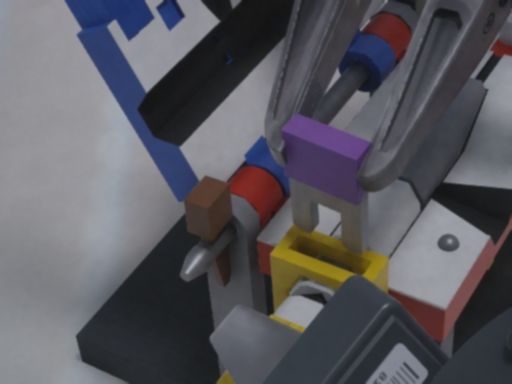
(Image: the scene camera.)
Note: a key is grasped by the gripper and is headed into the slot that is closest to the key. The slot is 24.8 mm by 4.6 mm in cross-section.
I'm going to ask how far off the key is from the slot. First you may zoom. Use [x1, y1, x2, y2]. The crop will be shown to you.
[180, 60, 440, 320]
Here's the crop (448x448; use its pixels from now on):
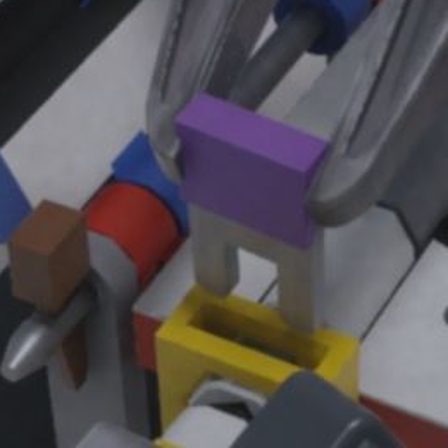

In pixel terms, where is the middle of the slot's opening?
(257, 335)

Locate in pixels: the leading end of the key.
(259, 311)

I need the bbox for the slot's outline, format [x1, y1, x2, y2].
[185, 300, 330, 372]

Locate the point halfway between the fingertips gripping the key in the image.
(246, 187)

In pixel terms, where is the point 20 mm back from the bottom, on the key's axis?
(255, 230)

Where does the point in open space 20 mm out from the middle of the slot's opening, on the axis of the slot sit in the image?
(255, 250)

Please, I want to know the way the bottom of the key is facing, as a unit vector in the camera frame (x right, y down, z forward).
[0.08, 0.69, 0.72]

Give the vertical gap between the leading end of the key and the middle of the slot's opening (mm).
3.4

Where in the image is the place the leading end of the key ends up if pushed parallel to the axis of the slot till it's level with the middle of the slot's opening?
(259, 325)

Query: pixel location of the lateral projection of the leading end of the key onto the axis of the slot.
(257, 321)

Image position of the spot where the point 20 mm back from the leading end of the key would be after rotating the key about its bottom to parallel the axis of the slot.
(257, 224)

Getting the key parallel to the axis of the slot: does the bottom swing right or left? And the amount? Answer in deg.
1° left

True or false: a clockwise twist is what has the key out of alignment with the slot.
True

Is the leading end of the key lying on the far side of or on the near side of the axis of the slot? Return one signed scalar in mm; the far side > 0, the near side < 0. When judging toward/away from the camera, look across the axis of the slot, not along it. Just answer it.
2.6

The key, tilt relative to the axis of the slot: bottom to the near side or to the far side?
far side

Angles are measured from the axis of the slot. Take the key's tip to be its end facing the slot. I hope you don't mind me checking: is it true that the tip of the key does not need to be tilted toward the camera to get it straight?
No

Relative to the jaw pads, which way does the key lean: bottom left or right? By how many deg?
0°

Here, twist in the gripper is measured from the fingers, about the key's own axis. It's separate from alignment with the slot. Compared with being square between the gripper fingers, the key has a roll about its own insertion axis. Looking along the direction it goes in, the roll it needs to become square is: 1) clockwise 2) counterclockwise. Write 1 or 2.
2

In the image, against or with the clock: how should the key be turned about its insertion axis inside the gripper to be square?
against the clock
